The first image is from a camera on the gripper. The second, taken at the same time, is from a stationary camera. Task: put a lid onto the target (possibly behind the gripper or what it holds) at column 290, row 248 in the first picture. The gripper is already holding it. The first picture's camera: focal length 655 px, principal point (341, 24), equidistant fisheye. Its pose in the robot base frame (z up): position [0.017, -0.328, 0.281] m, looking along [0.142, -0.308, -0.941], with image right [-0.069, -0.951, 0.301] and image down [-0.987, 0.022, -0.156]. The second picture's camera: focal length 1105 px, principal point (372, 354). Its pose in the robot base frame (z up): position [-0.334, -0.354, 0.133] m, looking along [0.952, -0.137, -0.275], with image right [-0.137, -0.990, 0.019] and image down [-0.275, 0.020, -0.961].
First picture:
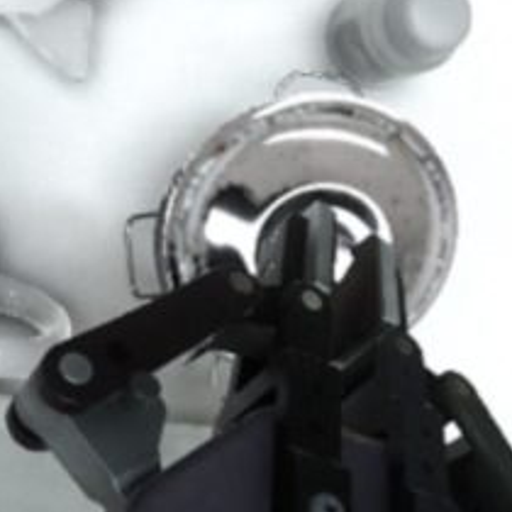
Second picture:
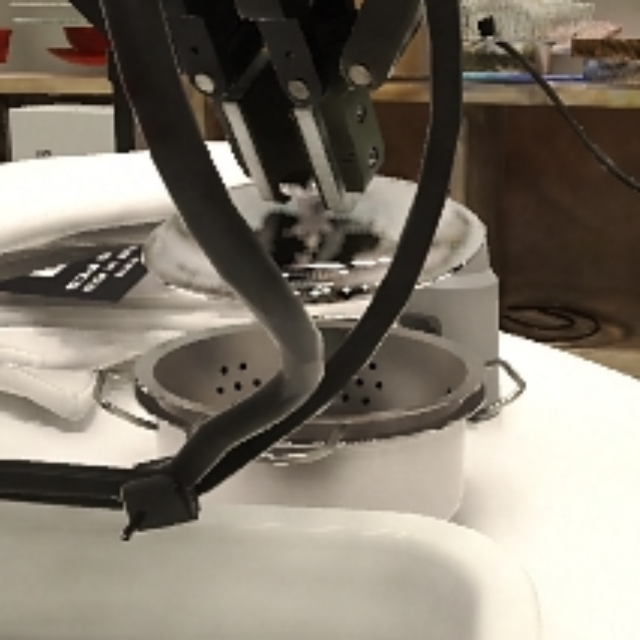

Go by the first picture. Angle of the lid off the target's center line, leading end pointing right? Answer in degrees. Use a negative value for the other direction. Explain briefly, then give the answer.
Leading end at (316, 241)
10 mm back along its center line: (322, 251)
If it were straight, that would be at (325, 246)
The difference has a component of 2.2 px left
At about 3.14 px/mm, that's 2.2 / 3.14 = 0.7 mm
Its back end leans asin(0.7 / 10) = 4° that way, so its leading end points right
=> 4
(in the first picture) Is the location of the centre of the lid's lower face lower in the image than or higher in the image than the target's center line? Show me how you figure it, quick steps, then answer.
Leading end at (316, 241), target at (290, 248)
Gap along the axis ≈ 34.4 mm
Pushed straight on, it lands at (292, 226)
Its miss has a component of 21.7 px up in the image
Scale that way ≈ 2.61 px/mm
Offset = 21.7 / 2.61 = 8.3 mm
=> higher
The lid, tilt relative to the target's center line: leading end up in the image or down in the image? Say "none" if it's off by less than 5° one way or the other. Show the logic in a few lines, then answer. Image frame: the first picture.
Leading end at (316, 241)
10 mm back along its center line: (322, 251)
If it were straight, that would be at (325, 246)
The difference has a component of 5.3 px down in the image
At about 3.15 px/mm, that's 5.3 / 3.15 = 1.7 mm
Its back end leans asin(1.7 / 10) = 10° that way, so its leading end points up in the image
=> up
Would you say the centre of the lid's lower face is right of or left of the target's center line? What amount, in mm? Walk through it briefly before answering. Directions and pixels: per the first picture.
Leading end at (316, 241), target at (290, 248)
Gap along the axis ≈ 34.4 mm
Pushed straight on, it lands at (292, 226)
Its miss has a component of 1.9 px right
Scale that way ≈ 2.62 px/mm
Offset = 1.9 / 2.62 = 0.7 mm
=> right, 0.7 mm
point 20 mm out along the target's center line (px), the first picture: (303, 258)
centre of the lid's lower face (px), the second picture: (314, 239)
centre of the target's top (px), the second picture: (311, 363)
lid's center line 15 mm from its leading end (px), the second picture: (310, 188)
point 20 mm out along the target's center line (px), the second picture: (311, 295)
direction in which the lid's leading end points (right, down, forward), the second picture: [0.04, 0.90, 0.44]
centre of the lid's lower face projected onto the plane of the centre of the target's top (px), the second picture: (313, 355)
